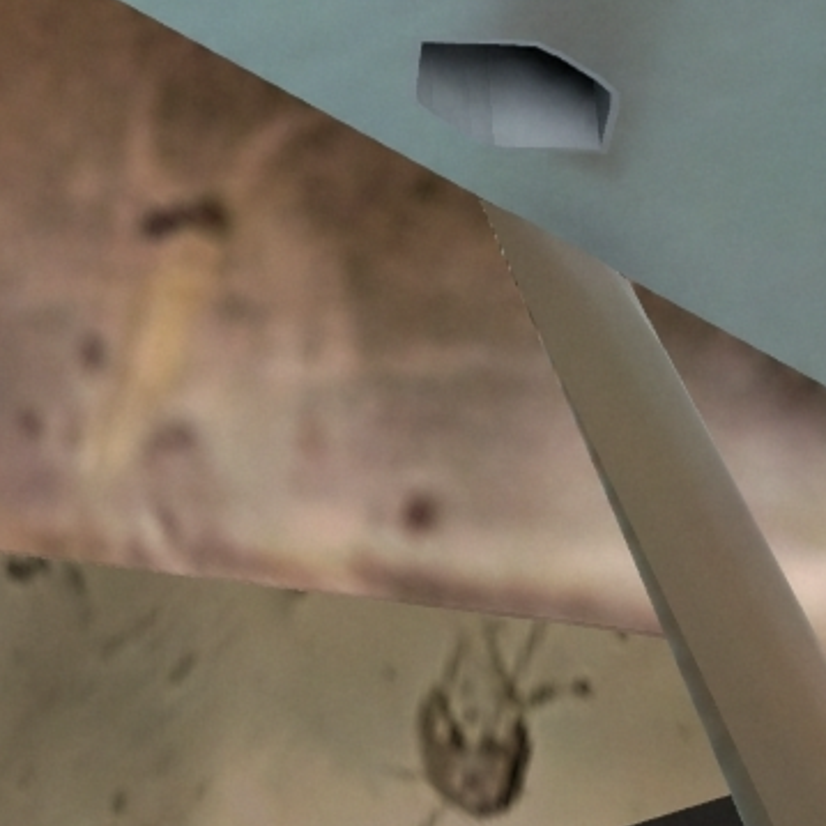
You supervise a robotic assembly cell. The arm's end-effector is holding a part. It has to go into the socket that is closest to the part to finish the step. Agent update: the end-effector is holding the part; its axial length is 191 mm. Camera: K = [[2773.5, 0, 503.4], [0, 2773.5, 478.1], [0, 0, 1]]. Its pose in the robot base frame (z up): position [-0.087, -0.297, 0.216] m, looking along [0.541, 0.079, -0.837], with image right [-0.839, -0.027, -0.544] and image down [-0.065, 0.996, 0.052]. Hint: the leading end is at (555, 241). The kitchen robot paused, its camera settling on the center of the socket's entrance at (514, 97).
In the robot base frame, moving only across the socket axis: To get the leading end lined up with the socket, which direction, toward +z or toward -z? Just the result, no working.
+z
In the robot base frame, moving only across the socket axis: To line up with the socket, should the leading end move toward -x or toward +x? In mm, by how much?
-x, 3 mm
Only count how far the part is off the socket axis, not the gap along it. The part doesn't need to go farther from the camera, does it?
No, it doesn't.
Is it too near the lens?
No
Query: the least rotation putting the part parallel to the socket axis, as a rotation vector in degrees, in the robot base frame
[-6, 5, -20]
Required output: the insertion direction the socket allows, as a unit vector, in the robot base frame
[0.33, -0.89, -0.33]
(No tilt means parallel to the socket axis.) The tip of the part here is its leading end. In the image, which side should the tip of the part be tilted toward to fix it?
Right
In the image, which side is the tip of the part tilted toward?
Left
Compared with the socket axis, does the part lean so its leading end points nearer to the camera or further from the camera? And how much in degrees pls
further, 15.5°
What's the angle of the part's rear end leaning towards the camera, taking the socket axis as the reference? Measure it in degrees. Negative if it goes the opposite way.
15.5
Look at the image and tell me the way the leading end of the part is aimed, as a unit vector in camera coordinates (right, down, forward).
[-0.31, -0.74, 0.60]
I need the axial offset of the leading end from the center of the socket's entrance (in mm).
4 mm
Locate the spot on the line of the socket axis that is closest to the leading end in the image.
(519, 159)
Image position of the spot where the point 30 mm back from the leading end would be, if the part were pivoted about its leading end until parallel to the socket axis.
(601, 749)
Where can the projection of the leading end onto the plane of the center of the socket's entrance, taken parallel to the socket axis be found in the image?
(550, 182)
